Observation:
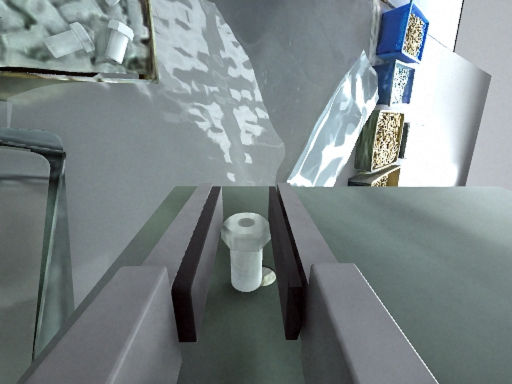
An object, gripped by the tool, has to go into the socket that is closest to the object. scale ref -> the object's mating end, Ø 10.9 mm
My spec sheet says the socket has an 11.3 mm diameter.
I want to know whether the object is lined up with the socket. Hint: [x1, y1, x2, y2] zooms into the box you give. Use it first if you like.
[180, 210, 310, 340]
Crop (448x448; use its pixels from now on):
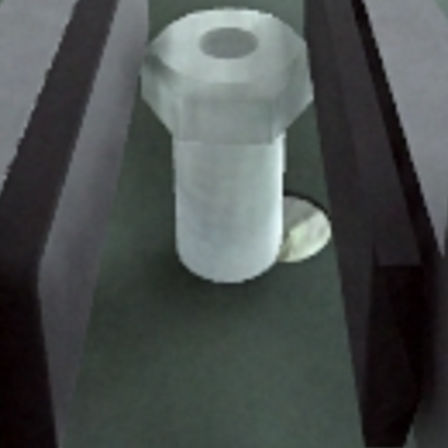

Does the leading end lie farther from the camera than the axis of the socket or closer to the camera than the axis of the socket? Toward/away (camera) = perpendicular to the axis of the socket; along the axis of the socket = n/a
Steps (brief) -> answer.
Leading end at x=229, y=246, socket at x=281, y=224
Gap along the axis ≈ 1.9 mm
Pushed straight in, it lands at x=229, y=260
Its miss has a component of 35.4 px closer to the camera
Scale that way ≈ 6.65 px/mm
Offset = 35.4 / 6.65 = 5.3 mm
=> Closer

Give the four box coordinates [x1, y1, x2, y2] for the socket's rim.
[231, 190, 331, 262]

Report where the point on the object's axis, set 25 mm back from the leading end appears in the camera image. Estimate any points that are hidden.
x=228, y=42

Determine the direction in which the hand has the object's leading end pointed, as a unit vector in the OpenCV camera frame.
[-0.01, 0.92, 0.40]

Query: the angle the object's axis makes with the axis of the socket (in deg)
1°
